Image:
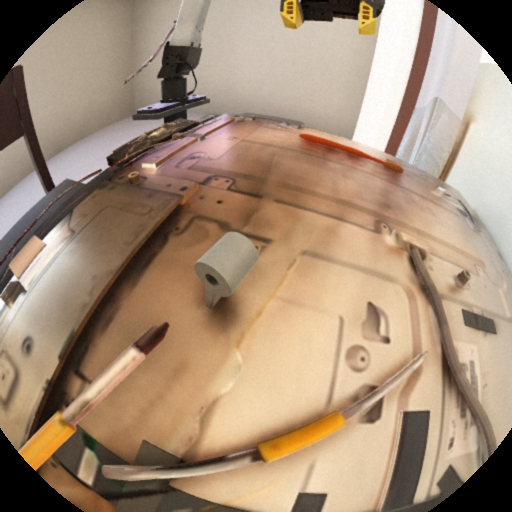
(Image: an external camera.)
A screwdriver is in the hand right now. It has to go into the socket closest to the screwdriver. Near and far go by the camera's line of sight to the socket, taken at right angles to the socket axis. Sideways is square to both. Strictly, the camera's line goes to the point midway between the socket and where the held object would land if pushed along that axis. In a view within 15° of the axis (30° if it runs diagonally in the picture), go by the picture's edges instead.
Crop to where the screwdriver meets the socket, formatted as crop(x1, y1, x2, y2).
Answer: crop(90, 210, 280, 400)
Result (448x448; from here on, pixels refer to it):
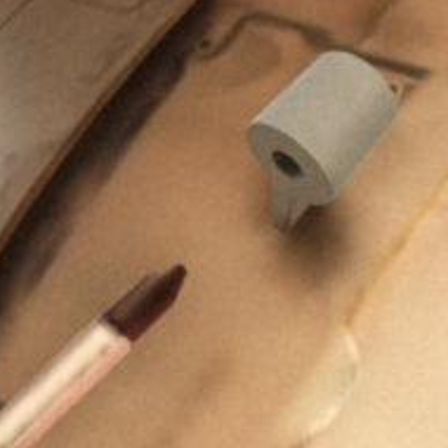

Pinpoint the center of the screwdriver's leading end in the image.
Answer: [182, 268]

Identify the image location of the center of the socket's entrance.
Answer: [287, 166]

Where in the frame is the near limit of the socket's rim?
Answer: [293, 159]

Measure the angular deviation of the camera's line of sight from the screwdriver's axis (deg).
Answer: 74°

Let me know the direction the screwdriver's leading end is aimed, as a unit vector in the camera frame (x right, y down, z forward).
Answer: [0.49, -0.49, 0.72]

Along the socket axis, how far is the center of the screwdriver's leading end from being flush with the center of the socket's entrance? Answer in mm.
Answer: 23.9 mm

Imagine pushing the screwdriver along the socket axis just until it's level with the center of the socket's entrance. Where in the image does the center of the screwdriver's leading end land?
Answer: [285, 156]

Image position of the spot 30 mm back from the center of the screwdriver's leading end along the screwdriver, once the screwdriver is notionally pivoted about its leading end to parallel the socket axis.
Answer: [49, 420]

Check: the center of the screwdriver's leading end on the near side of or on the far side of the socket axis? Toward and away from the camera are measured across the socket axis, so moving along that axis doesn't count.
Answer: near side

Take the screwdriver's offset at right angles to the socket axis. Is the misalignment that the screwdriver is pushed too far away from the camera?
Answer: No

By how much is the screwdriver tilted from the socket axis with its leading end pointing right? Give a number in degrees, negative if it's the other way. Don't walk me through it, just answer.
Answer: 4

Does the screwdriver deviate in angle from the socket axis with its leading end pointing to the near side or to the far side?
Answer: far side

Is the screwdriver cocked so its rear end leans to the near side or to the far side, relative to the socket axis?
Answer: near side

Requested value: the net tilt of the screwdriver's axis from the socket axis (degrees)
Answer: 10°

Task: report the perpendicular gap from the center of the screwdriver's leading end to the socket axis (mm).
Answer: 2.5 mm
